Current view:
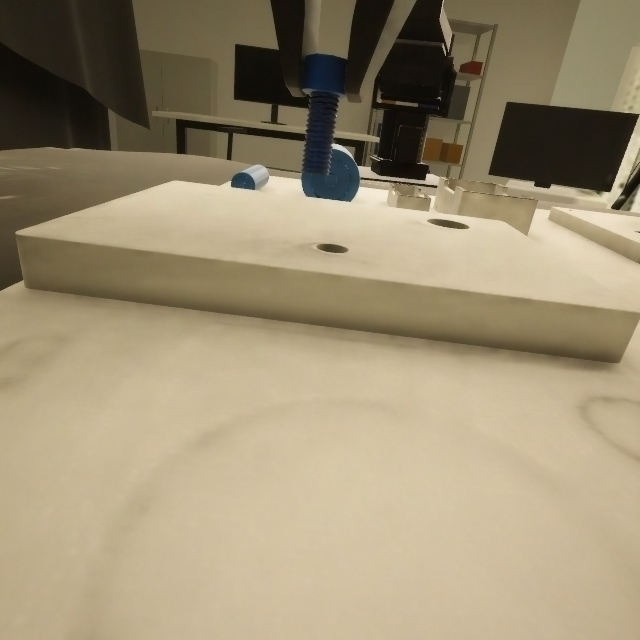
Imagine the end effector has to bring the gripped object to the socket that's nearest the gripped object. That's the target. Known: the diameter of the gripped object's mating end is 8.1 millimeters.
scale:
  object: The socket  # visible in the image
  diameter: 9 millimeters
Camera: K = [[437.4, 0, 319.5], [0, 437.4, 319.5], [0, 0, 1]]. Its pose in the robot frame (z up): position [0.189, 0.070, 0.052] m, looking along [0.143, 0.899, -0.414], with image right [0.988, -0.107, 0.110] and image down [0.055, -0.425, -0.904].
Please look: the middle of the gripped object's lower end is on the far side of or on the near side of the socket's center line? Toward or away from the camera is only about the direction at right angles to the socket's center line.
far side

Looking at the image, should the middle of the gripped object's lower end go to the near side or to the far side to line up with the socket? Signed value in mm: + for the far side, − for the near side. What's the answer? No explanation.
-8.1

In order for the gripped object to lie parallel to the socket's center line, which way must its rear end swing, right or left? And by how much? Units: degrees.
left, 1.3 deg

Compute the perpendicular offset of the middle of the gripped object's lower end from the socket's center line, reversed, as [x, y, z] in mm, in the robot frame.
[6.0, -9.0, 0.0]

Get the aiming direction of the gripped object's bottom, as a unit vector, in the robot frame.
[-0.04, -0.10, -0.99]

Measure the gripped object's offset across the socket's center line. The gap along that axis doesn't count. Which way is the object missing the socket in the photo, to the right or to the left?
It's missing it to the left.

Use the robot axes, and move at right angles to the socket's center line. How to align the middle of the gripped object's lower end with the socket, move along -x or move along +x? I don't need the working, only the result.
+x

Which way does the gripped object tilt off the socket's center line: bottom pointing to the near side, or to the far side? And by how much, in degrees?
near side, 6.0 deg

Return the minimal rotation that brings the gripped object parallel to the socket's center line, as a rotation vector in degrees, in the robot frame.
[6, -2, 0]

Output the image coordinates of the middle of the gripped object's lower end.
x=314, y=173

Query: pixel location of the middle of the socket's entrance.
x=332, y=247

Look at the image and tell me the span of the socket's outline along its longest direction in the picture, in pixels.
32 px

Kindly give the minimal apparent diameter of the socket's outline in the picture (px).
8 px

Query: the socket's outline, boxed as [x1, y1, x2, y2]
[316, 243, 347, 252]

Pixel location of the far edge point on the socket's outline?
x=332, y=243

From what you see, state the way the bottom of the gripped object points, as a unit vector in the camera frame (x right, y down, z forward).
[-0.14, 0.94, 0.32]

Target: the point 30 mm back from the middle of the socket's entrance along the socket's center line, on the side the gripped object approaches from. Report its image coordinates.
x=346, y=132

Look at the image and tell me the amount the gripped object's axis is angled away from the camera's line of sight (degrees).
89.9 deg

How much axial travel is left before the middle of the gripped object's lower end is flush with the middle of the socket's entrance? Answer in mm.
18.3 mm

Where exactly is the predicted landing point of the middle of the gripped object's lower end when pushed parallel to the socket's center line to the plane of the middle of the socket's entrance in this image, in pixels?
x=308, y=237
